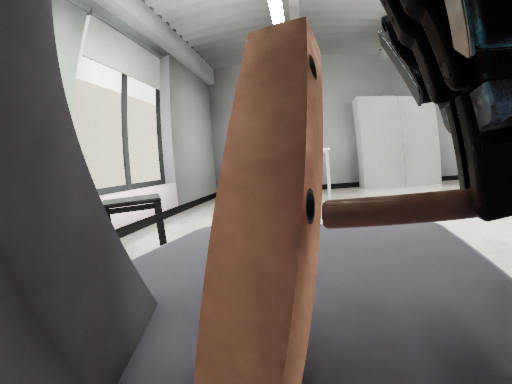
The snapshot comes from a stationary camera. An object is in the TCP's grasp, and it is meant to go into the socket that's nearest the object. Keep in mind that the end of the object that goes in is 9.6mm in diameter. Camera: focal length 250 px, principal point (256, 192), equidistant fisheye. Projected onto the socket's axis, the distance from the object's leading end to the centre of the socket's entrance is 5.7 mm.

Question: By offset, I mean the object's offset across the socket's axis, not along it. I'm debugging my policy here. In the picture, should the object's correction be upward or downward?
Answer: Upward

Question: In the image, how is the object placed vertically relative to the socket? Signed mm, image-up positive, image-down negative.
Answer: -2.9 mm

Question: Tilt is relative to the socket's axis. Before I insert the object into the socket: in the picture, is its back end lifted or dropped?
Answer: Lifted

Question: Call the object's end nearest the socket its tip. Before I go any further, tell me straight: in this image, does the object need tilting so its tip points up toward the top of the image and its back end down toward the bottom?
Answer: Yes

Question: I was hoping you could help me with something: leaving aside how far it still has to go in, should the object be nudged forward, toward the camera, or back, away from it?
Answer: back

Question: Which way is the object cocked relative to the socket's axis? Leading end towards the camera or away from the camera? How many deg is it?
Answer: 3° towards

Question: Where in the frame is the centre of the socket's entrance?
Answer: (310, 206)

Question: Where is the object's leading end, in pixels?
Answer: (323, 214)

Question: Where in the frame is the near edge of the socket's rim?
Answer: (306, 206)

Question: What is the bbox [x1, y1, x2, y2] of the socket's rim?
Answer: [306, 191, 314, 221]

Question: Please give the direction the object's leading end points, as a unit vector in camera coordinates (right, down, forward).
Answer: [-0.90, 0.08, 0.42]

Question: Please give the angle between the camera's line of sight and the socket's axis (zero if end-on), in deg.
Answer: 75

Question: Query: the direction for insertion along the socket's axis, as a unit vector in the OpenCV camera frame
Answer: [-0.88, 0.03, 0.47]

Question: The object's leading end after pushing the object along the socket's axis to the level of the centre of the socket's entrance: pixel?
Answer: (307, 214)

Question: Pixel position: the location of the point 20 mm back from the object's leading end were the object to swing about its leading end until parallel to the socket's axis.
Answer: (384, 214)
